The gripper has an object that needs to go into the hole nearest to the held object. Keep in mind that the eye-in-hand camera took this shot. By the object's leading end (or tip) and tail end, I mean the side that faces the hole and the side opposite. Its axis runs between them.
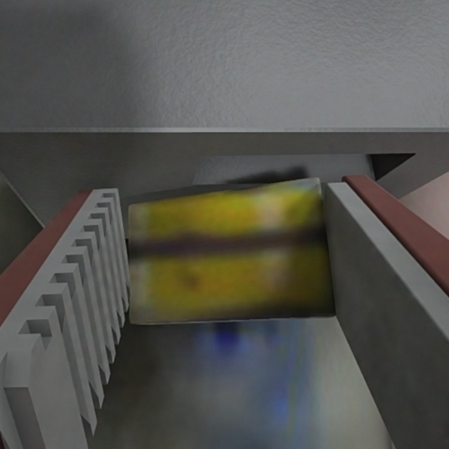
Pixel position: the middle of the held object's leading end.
(222, 198)
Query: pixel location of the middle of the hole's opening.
(298, 169)
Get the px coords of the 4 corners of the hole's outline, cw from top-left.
(201, 154), (417, 153), (375, 181), (191, 184)
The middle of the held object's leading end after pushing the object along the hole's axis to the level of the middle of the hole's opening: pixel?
(221, 177)
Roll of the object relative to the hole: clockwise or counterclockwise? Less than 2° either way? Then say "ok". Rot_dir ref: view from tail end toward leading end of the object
Counterclockwise
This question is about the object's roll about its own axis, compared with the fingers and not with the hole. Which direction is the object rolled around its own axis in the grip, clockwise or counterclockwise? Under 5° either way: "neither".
Counterclockwise
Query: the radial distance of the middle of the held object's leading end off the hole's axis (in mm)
14.5
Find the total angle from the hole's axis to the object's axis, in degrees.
1
